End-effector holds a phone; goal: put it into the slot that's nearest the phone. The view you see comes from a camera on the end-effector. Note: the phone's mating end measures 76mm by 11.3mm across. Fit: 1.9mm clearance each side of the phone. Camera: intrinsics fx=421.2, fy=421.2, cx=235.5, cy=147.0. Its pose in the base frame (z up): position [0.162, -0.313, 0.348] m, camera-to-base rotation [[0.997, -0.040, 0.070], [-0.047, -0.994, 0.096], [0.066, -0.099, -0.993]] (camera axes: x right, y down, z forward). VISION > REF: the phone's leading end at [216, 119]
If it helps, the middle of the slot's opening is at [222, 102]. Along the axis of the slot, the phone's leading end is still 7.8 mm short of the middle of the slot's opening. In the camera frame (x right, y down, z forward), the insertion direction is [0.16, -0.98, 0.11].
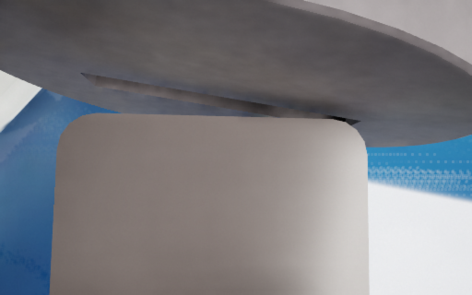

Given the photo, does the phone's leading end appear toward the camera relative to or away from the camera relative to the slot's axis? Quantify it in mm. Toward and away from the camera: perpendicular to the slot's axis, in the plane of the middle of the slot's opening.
Toward, 14.9 mm

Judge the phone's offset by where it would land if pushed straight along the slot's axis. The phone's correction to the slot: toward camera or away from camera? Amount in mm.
Away from camera, 14.9 mm.

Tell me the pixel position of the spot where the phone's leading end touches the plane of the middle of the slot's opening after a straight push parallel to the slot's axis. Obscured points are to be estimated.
[221, 90]

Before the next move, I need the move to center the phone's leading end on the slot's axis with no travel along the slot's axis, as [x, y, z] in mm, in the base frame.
[0.7, -0.1, -14.9]

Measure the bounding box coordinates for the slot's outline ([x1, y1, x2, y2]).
[79, 72, 361, 128]

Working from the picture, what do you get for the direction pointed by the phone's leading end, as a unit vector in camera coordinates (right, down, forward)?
[0.01, -1.00, 0.09]

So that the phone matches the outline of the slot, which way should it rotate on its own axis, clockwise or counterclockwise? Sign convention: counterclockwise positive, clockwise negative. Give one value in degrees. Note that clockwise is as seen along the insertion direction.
1

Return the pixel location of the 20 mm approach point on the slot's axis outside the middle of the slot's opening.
[211, 168]

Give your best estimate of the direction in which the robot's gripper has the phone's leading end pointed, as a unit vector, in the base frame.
[0.06, 1.00, 0.01]

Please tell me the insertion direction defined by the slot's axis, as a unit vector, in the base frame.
[0.20, 0.98, 0.00]

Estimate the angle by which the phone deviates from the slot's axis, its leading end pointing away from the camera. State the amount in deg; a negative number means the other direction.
-1

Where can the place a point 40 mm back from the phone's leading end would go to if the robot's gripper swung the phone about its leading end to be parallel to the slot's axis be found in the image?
[190, 275]

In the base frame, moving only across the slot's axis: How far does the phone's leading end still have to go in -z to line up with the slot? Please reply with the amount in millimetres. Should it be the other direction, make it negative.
14.9

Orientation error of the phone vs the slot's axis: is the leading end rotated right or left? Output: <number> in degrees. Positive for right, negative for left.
-8

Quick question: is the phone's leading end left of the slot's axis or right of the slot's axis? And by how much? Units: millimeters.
Left, 0.8 mm

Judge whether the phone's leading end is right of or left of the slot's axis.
Left
